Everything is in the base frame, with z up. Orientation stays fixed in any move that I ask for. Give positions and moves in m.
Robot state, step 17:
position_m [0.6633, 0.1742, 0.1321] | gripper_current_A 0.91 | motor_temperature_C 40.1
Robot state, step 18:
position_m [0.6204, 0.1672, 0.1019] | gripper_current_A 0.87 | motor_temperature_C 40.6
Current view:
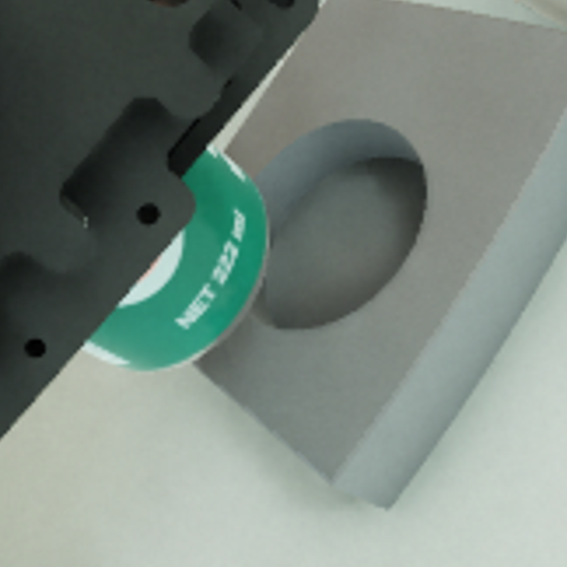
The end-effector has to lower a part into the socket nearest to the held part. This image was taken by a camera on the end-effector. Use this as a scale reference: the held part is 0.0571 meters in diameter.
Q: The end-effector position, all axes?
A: [0.6204, 0.1672, 0.1019]
